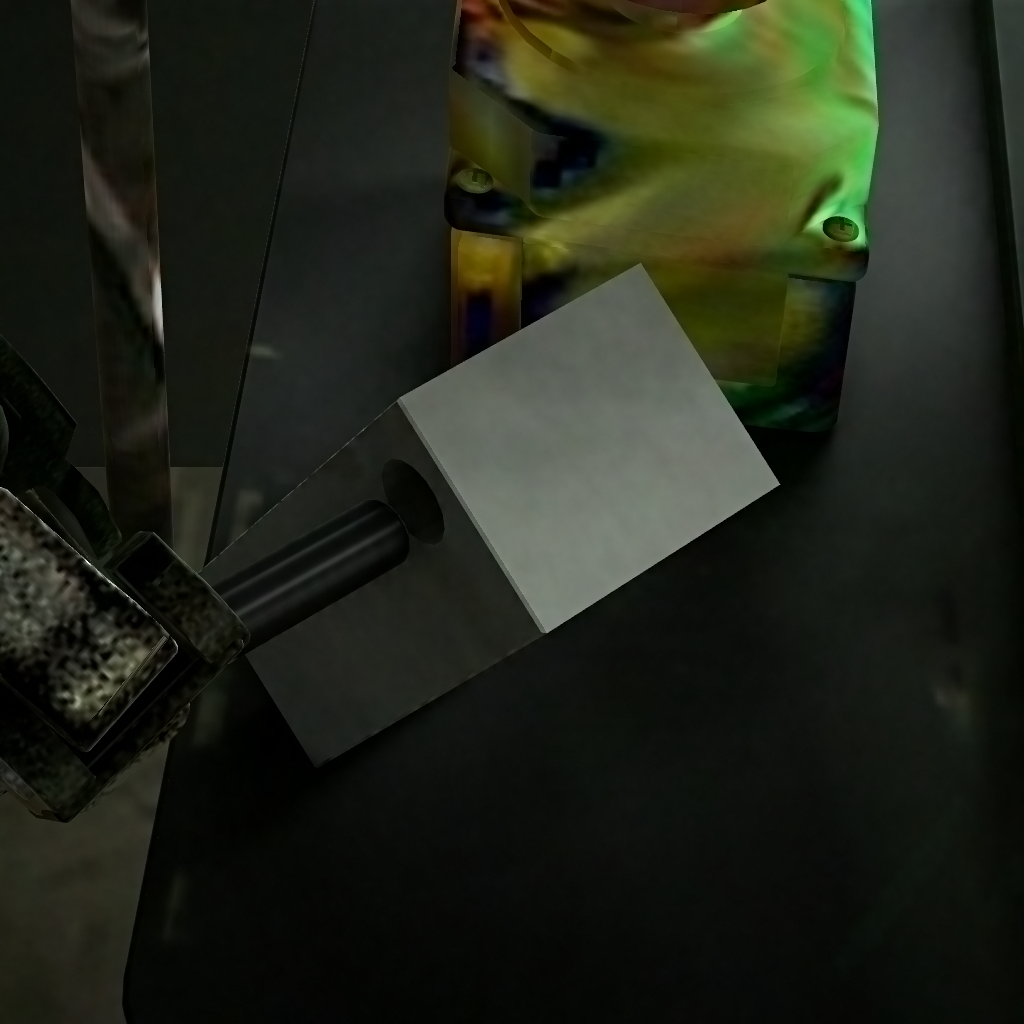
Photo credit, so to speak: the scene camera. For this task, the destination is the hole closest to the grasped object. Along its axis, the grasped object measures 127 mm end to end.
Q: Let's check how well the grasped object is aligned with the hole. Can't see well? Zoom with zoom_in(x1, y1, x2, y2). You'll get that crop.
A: zoom_in(140, 390, 480, 730)
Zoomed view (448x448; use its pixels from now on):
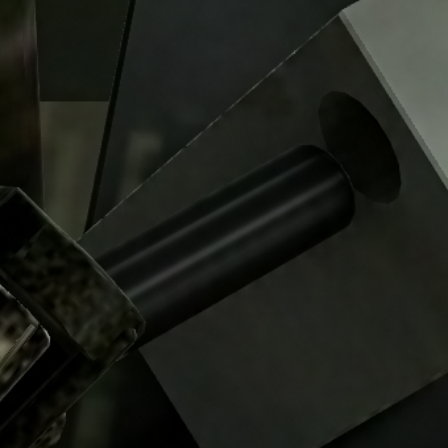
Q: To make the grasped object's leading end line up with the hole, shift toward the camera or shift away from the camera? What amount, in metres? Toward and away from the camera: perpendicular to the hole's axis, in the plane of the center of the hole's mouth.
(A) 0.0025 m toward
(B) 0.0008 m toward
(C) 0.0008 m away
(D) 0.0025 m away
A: A
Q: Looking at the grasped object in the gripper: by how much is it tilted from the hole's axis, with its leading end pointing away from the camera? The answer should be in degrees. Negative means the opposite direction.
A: 2
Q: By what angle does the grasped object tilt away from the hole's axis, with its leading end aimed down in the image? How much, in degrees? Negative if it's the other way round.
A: 1
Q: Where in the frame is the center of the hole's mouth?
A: [359, 147]
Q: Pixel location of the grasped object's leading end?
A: [331, 181]
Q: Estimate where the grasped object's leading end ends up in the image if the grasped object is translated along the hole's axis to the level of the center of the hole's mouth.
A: [358, 165]
